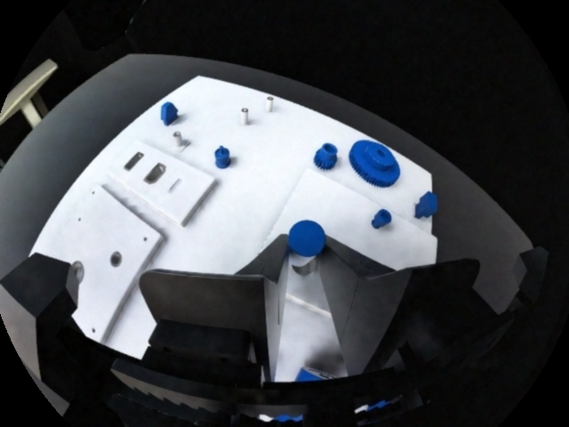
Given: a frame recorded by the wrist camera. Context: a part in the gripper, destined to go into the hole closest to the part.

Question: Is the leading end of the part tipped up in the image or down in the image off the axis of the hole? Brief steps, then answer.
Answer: Leading end at (298, 254)
30 mm back along its center line: (302, 246)
If it were straight, that would be at (310, 237)
The difference has a component of 8.2 px down in the image
At about 1.84 px/mm, that's 8.2 / 1.84 = 4.5 mm
Its top leans asin(4.5 / 30) = 9° that way, so its leading end points up in the image
Answer: Up

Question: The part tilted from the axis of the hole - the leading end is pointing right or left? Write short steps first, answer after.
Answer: Leading end at (298, 254)
30 mm back along its center line: (302, 246)
If it were straight, that would be at (310, 237)
The difference has a component of 7.7 px left
At about 1.89 px/mm, that's 7.7 / 1.89 = 4.1 mm
Its top leans asin(4.1 / 30) = 8° that way, so its leading end points right
Answer: Right

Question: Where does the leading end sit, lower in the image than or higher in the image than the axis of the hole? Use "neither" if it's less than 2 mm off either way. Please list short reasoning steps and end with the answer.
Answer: Leading end at (298, 254), hole at (303, 263)
Gap along the axis ≈ 10.1 mm
Pushed straight in, it lands at (295, 258)
Its miss has a component of 4.9 px up in the image
Scale that way ≈ 1.39 px/mm
Offset = 4.9 / 1.39 = 3.5 mm
Answer: Higher

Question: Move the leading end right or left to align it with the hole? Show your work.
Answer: Leading end at (298, 254), hole at (303, 263)
Gap along the axis ≈ 10.1 mm
Pushed straight in, it lands at (295, 258)
Its miss has a component of 8.1 px left
Scale that way ≈ 1.41 px/mm
Offset = 8.1 / 1.41 = 5.7 mm
Answer: Right

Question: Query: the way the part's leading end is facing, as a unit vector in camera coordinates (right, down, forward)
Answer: [-0.01, 0.33, 0.94]

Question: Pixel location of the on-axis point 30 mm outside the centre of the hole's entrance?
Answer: (316, 250)

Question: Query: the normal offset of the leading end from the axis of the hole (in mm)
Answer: 6.7
